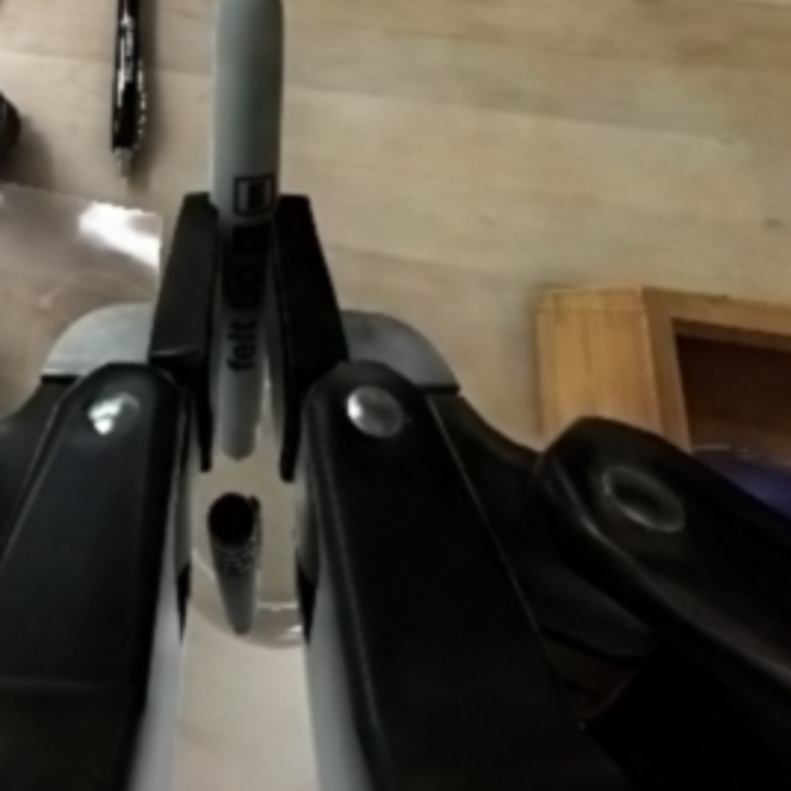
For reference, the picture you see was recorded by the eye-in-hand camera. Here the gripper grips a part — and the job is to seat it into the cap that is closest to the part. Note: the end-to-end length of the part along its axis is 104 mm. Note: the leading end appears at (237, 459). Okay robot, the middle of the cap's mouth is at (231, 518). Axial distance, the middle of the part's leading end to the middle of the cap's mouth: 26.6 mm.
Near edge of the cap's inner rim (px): (233, 543)
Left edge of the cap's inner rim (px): (209, 521)
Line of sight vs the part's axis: 33 degrees
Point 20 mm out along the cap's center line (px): (225, 468)
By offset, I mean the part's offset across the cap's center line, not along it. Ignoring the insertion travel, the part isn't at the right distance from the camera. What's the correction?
Move it farther from the camera.
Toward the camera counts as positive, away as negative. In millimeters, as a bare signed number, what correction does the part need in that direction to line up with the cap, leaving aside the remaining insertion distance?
-2.4
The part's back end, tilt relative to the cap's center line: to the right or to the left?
Right
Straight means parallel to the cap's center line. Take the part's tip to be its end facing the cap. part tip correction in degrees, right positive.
4
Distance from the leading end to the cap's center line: 3.7 mm
